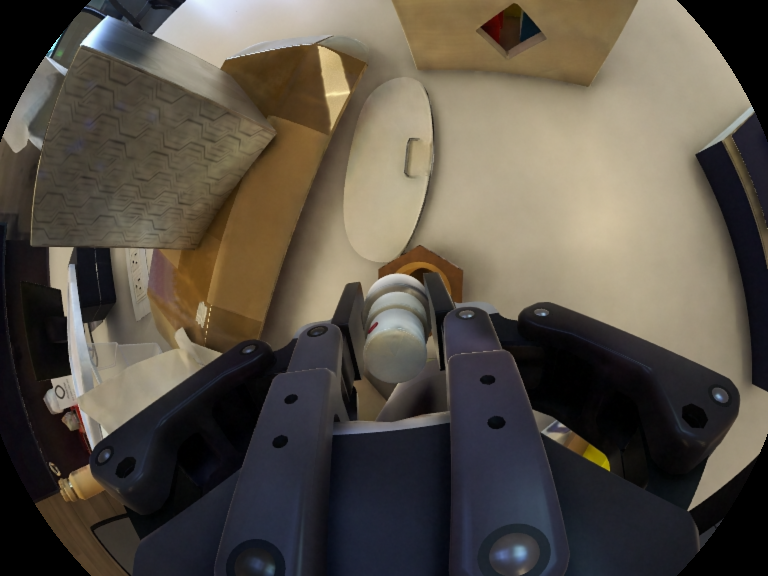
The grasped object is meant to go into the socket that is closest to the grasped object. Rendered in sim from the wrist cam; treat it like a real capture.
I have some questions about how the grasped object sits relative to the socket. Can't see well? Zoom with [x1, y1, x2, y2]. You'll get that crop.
[320, 200, 530, 410]
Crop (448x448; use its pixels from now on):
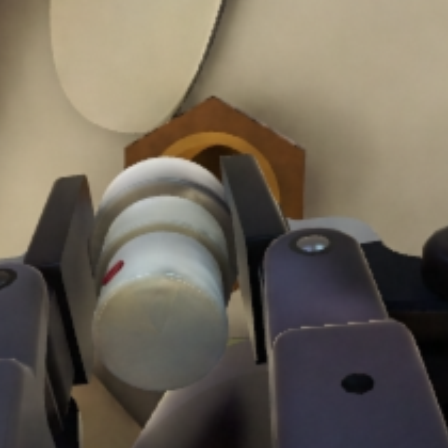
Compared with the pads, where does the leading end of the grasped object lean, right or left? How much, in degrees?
0°
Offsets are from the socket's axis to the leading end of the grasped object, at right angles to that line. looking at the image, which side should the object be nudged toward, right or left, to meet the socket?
right
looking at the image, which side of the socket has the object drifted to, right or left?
left
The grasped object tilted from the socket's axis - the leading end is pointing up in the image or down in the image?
up
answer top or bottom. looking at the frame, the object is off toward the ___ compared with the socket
bottom
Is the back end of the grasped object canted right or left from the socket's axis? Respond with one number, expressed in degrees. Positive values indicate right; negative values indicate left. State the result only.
14
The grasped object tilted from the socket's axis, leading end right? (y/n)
no
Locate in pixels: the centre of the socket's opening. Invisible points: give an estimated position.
x=211, y=201
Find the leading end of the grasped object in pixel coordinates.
x=165, y=224
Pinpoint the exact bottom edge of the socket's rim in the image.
x=210, y=258
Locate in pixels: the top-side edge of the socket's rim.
x=211, y=143
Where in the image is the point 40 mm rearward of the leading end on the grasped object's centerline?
x=166, y=315
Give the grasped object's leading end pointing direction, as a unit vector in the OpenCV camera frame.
[0.05, -0.26, 0.97]
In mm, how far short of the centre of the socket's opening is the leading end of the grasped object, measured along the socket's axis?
Can't tell exactly from nearly end-on: probably 27 to 43 mm. A look from the side would settle it.
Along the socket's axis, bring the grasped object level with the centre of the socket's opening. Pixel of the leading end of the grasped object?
x=198, y=206
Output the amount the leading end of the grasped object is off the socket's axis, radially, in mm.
4 mm
